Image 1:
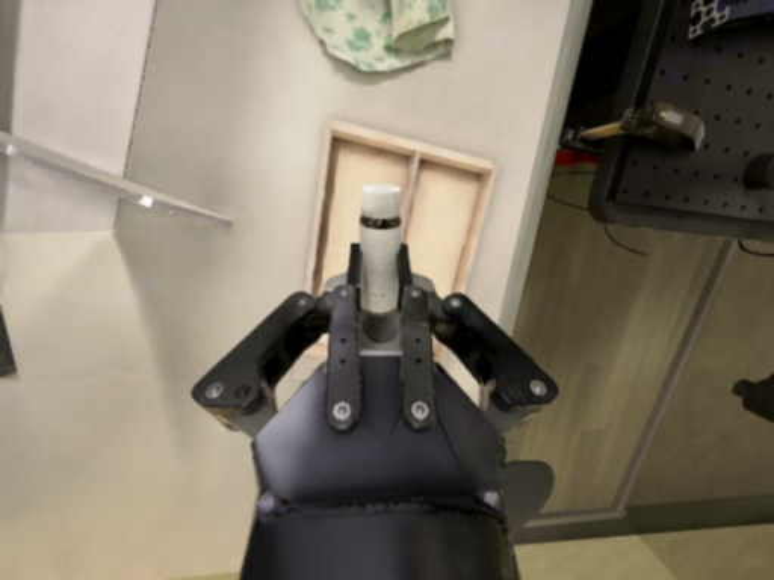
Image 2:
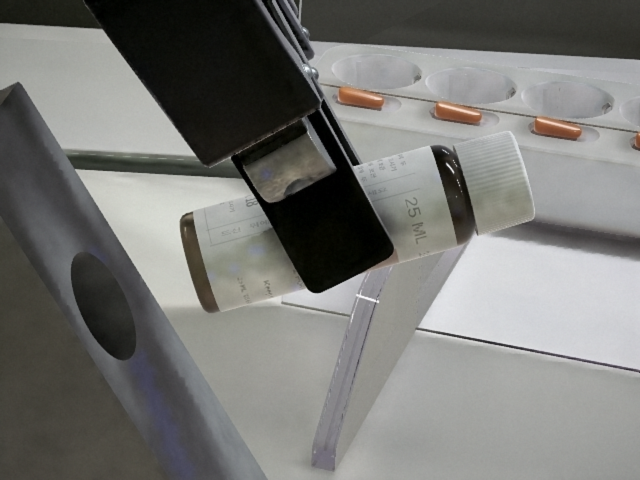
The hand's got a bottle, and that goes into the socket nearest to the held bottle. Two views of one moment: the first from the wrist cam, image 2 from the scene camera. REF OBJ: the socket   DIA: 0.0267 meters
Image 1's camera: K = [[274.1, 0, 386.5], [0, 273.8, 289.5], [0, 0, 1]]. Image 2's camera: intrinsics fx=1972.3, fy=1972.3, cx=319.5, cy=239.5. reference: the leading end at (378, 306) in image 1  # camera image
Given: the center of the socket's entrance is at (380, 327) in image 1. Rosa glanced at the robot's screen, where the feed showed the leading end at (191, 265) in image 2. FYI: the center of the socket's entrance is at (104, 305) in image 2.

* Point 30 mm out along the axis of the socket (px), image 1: (390, 301)
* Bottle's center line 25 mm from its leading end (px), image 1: (379, 274)
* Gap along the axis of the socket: 21 mm
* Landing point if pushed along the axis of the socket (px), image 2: (113, 301)
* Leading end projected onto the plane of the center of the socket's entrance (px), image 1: (372, 324)
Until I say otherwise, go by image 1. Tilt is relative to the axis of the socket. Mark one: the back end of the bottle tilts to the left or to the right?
left
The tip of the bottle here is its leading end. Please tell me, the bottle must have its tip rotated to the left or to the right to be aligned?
To the left.
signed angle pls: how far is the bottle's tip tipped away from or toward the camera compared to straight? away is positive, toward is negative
-10.4°
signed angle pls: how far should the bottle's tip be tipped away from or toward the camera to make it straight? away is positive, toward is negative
+10.4°
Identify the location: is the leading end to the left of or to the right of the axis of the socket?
Left
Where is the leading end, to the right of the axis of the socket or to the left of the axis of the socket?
Left
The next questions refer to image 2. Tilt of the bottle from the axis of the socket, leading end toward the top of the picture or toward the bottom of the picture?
Up
